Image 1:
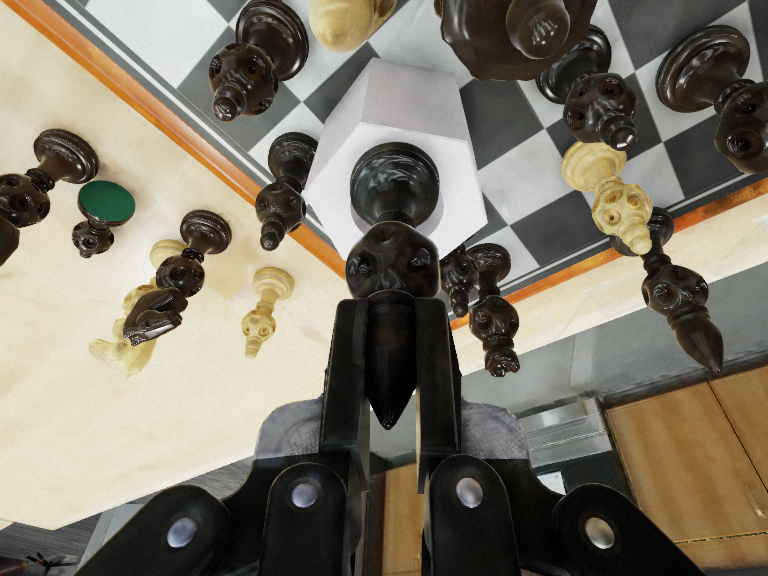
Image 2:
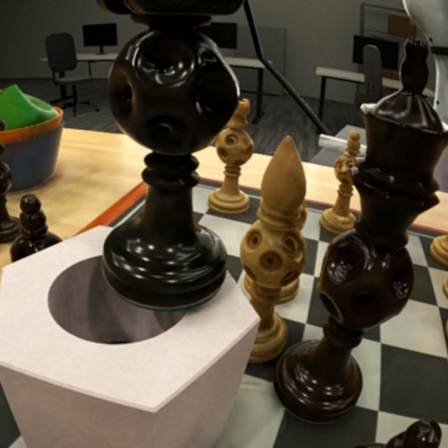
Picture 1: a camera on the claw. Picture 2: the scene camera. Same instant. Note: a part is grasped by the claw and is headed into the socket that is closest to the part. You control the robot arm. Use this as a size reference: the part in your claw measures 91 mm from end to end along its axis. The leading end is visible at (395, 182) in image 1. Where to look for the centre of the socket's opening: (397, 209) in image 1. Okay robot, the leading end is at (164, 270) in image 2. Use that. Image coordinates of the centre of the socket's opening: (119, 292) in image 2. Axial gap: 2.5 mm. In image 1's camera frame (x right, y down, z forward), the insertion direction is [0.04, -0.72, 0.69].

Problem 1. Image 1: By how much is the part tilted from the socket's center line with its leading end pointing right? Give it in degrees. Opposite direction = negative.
-1
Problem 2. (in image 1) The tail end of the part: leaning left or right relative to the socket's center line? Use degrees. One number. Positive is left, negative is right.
-1
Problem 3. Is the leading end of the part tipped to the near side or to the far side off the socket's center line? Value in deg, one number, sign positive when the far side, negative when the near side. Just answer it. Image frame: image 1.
+1
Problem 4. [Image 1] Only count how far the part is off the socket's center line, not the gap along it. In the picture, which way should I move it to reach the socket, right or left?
right
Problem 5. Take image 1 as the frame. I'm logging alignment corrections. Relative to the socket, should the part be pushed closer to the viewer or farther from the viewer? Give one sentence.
It should be pushed farther from the viewer.
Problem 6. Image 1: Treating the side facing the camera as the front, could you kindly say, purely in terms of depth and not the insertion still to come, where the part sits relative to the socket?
In front of it
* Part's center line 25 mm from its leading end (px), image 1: (394, 226)
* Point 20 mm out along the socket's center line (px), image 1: (395, 243)
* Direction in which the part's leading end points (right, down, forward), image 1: [0.03, -0.71, 0.70]
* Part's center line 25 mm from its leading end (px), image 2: (170, 181)
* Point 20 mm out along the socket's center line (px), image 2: (117, 223)
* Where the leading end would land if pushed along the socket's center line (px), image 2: (164, 278)
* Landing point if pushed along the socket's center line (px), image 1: (395, 178)
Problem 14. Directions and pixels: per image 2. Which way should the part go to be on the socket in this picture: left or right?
left
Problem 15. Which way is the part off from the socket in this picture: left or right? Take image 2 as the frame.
right
